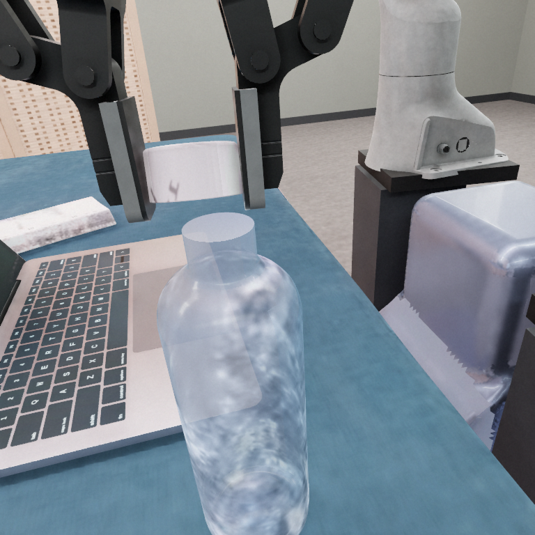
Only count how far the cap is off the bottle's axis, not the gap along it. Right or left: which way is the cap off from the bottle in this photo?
It's off to the left.
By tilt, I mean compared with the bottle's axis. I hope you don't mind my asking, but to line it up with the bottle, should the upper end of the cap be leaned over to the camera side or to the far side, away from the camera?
Camera side
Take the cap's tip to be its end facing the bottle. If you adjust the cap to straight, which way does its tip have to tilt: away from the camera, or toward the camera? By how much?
Away from the camera, 17 degrees
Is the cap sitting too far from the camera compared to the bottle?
Yes
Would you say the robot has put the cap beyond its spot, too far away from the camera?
Yes
